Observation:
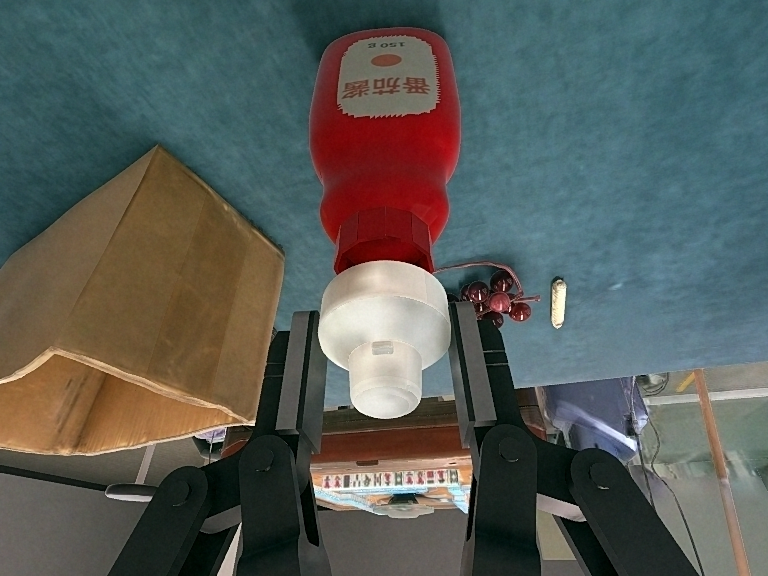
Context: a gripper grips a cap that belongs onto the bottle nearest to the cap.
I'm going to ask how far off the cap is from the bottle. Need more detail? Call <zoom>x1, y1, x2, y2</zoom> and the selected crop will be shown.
<zoom>240, 210, 500, 470</zoom>
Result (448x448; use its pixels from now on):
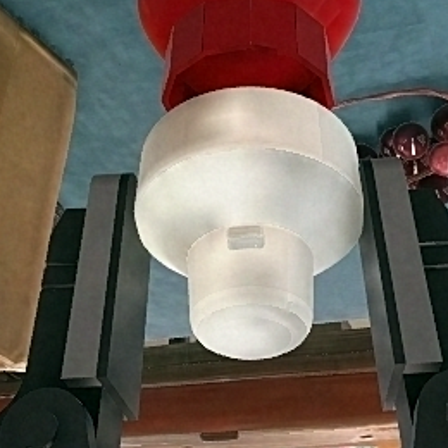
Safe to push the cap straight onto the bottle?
Not yet. Swing the cap's tail end 9.4° away from the viewer, pivoting on its leading end. Then push it straight on.
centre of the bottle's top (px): (247, 102)
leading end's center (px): (249, 165)
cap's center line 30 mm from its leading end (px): (251, 302)
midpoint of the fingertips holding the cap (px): (249, 217)
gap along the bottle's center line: 15.3 mm
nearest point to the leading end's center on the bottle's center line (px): (247, 165)
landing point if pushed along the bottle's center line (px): (249, 102)
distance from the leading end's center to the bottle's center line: 0.4 mm
